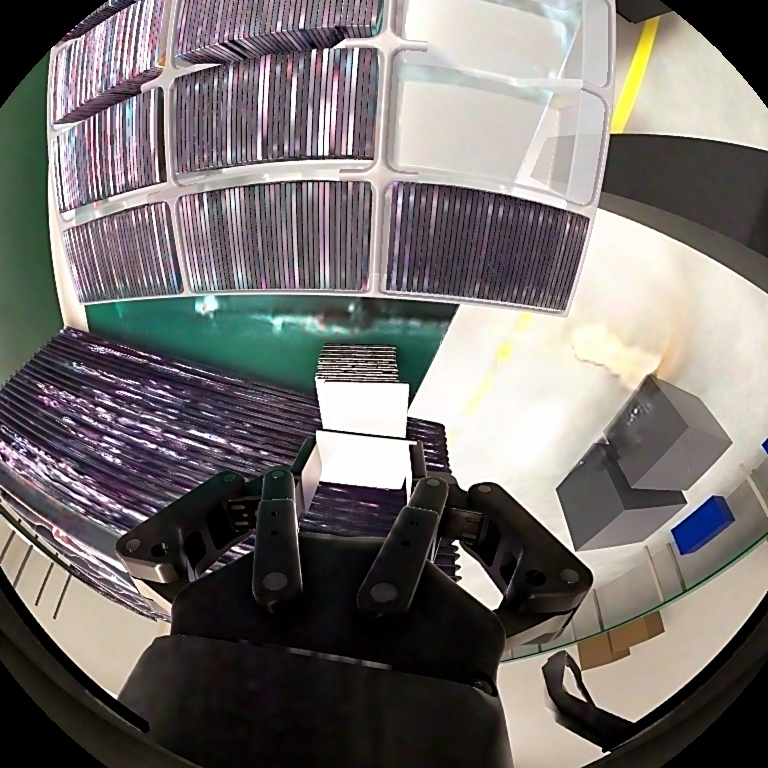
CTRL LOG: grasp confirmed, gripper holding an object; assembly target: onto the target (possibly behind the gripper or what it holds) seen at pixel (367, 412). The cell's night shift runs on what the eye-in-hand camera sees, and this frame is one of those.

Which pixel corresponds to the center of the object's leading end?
(363, 460)
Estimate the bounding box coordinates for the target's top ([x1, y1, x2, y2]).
[322, 381, 410, 439]
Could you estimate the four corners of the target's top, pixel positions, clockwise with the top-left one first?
(322, 381), (410, 383), (405, 439), (331, 437)
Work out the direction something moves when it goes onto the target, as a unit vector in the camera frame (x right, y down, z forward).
[0.03, -0.61, 0.79]
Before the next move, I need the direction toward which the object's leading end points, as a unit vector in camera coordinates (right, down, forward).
[0.03, -0.66, 0.75]
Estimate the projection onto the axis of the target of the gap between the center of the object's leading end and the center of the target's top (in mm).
35 mm
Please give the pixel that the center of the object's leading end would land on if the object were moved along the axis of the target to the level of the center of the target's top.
(367, 414)
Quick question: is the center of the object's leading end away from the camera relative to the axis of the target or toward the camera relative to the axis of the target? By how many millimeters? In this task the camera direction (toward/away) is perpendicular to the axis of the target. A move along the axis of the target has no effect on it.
away, 1 mm
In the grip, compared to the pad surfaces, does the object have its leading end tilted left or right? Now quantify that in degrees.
Hard to tell from this view: somewhere between 13° left and 39° right. I'd look again from closer, or from another side.
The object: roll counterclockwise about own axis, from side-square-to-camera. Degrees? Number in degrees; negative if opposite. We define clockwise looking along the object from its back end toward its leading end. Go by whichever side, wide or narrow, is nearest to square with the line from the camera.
-2
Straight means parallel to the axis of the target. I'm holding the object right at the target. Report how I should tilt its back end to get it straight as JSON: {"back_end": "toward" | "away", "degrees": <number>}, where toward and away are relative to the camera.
{"back_end": "toward", "degrees": 4}
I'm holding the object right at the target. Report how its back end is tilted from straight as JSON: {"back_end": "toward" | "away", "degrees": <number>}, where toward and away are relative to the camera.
{"back_end": "away", "degrees": 4}
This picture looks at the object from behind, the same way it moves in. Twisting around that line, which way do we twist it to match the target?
Counterclockwise.
